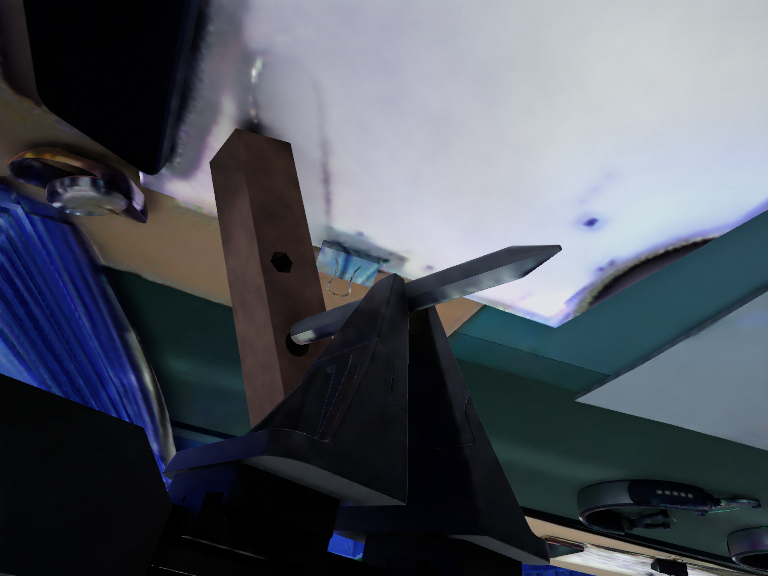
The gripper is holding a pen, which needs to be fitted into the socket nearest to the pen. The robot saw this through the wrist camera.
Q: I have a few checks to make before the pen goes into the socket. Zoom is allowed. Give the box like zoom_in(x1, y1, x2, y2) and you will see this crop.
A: zoom_in(270, 270, 370, 370)
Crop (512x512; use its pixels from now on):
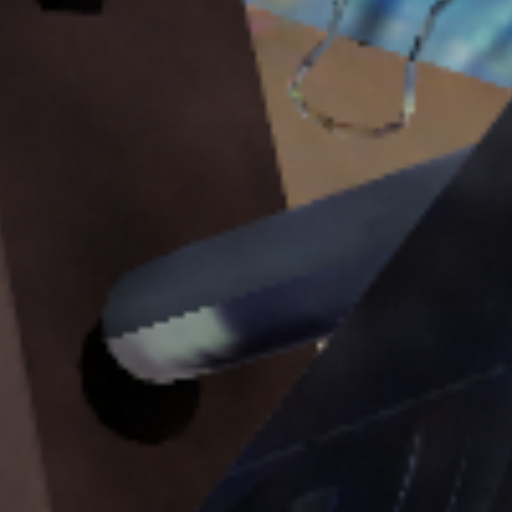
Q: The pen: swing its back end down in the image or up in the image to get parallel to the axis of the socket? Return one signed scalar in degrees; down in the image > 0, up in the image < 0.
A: -6
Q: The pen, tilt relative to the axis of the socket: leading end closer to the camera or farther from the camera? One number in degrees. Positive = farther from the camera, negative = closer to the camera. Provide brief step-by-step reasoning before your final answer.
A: If it were straight, the pen would be seen about 37° from end-on
It's seen about 31° from end-on
Its back end leans 37 - 31 = 6° closer to the camera, so its leading end points farther from the camera
Answer: 6
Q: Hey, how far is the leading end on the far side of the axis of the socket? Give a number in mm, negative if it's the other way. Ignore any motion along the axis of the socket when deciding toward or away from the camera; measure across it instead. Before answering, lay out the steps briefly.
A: Leading end at [147, 326], socket at [141, 376]
Gap along the axis ≈ 0.7 mm
Pushed straight in, it lands at [143, 329]
Its miss has a component of 24.2 px farther from the camera
Scale that way ≈ 10.07 px/mm
Offset = 24.2 / 10.07 = 2.4 mm
Answer: 2.4
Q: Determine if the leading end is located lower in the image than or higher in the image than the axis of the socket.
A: Higher
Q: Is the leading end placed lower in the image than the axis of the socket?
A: No
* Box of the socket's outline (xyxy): [79, 308, 201, 445]
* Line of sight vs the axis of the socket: 36°
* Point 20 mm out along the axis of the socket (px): [281, 302]
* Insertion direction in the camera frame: [-0.65, 0.36, 0.67]
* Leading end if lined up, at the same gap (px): [145, 374]
